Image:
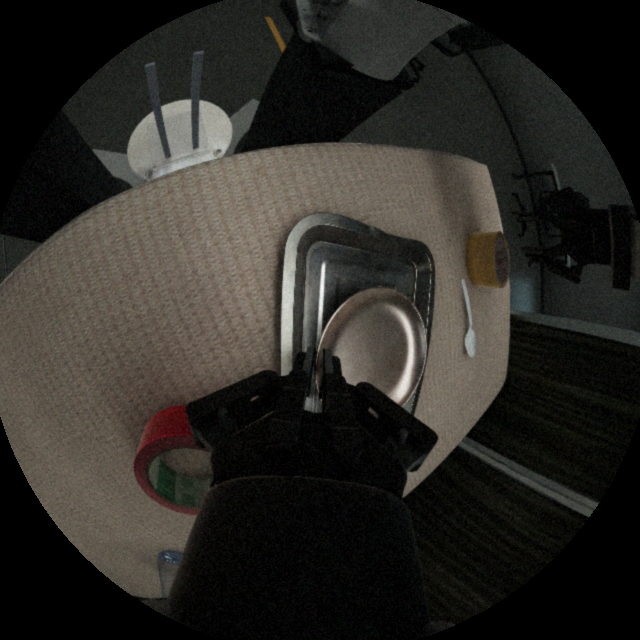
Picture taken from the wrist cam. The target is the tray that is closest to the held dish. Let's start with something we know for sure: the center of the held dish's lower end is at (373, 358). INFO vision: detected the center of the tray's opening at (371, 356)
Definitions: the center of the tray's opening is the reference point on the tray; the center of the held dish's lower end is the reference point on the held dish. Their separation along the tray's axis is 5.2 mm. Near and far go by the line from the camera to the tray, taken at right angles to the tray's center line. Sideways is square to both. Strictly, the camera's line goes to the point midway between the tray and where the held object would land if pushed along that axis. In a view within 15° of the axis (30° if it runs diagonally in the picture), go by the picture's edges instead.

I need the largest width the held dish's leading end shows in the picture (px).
108

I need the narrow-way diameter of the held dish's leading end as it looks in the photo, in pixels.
81

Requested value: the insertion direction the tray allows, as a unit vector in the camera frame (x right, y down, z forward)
[-0.44, -0.15, 0.88]

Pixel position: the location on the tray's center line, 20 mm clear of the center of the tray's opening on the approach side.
(384, 362)

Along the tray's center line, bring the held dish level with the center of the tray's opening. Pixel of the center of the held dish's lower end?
(370, 357)

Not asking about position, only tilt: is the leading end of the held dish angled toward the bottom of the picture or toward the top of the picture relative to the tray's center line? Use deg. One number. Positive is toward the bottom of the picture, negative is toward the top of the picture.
4.2

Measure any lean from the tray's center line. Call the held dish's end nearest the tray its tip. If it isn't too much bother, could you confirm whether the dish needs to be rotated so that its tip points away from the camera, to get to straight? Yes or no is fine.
No
